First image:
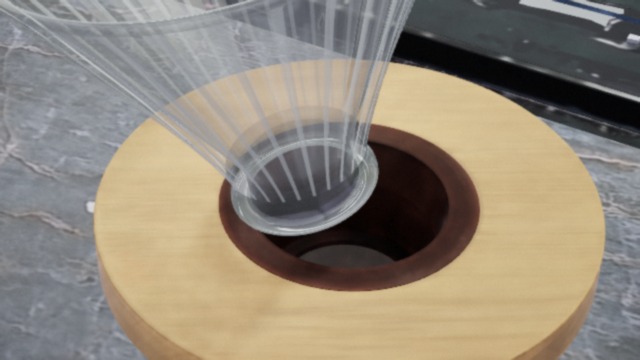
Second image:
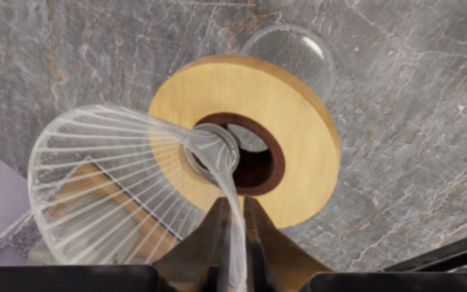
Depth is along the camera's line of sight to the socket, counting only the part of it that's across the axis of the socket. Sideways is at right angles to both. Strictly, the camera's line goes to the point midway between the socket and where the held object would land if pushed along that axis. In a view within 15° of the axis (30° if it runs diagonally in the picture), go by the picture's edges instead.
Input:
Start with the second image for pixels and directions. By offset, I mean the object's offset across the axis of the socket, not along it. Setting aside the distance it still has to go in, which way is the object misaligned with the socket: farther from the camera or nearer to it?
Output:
Nearer
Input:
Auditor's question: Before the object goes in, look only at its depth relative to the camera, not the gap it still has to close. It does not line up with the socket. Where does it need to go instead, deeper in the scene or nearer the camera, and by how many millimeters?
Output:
Deeper in the scene, 6.5 mm
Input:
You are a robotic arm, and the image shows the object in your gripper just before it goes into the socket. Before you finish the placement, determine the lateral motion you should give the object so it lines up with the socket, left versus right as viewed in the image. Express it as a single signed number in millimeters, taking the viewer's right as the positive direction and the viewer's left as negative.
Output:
+13.2 mm
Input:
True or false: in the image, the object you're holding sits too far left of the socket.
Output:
True
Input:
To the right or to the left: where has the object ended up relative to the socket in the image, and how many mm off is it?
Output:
To the left, 13.2 mm
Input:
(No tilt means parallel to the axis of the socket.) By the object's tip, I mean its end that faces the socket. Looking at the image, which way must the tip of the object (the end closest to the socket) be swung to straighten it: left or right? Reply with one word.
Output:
left
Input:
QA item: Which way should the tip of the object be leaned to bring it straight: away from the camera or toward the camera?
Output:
The tip should be leaned 12° toward the camera.
